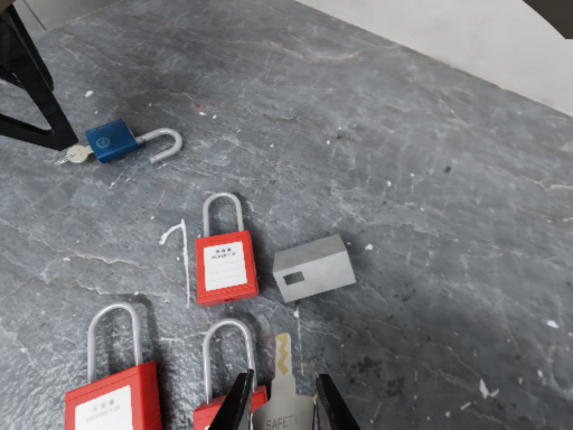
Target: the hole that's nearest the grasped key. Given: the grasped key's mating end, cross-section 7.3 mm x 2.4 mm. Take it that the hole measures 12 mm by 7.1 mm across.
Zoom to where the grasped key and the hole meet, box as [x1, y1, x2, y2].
[190, 240, 380, 430]
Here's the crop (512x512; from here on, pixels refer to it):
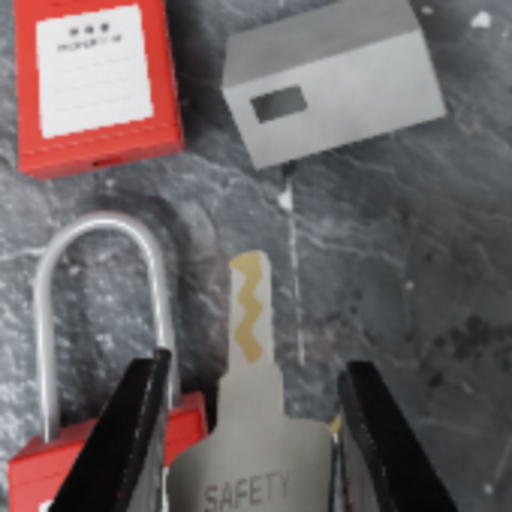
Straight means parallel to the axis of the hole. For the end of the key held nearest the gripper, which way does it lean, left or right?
right
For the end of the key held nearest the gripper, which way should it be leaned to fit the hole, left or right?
left
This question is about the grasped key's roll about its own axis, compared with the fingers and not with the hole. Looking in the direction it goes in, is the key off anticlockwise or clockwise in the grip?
anticlockwise
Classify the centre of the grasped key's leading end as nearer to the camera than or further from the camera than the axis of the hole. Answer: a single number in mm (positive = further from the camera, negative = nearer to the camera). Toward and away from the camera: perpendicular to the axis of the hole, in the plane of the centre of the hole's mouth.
+13
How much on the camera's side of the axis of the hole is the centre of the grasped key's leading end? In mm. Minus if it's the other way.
-13
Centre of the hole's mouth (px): (279, 104)
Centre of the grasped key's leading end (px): (249, 256)
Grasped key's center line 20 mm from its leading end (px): (249, 358)
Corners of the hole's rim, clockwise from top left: (249, 98), (299, 83), (308, 109), (259, 123)
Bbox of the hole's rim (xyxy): [249, 83, 308, 123]
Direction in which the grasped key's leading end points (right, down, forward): [-0.01, -0.32, 0.95]
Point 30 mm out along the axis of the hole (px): (281, 197)
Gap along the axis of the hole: 31 mm
